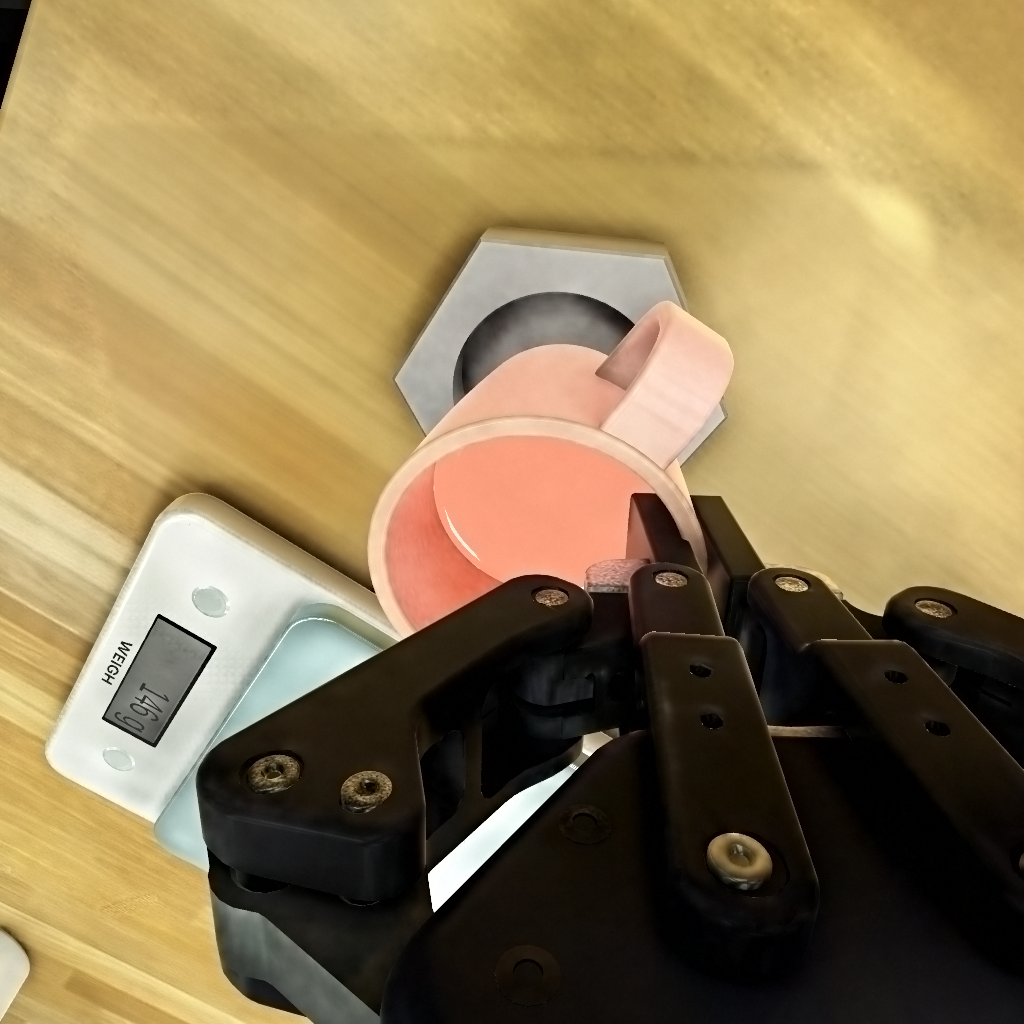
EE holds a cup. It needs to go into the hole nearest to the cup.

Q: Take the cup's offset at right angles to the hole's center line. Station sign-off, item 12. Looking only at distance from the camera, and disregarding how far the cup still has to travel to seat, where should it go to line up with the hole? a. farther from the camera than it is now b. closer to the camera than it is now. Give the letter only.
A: b

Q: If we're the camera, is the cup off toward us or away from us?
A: away from us

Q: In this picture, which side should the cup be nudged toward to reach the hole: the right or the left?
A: It should be nudged toward the left.

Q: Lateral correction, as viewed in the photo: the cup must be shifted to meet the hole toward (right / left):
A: Left

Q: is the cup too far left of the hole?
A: no
